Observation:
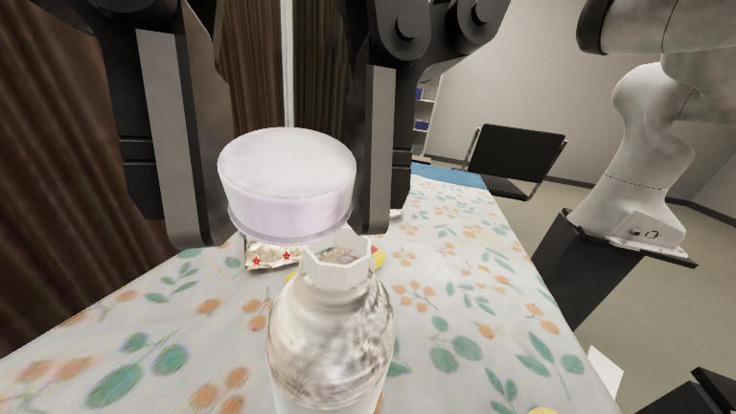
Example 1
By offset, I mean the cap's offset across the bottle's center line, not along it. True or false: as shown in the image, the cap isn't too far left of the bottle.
False
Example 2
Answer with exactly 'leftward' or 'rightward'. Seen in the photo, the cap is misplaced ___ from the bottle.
leftward
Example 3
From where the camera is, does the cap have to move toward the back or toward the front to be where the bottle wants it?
back
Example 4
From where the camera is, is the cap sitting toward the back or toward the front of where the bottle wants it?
front
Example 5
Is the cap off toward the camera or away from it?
toward
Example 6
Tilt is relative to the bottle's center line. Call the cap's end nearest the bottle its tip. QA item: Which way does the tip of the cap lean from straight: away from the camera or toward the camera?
The tip leans 15.6° away from the camera.
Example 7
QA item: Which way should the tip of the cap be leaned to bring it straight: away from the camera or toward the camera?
The tip should be leaned 15.6° toward the camera.
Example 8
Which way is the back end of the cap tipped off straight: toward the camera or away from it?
The back end is tipped toward the camera.
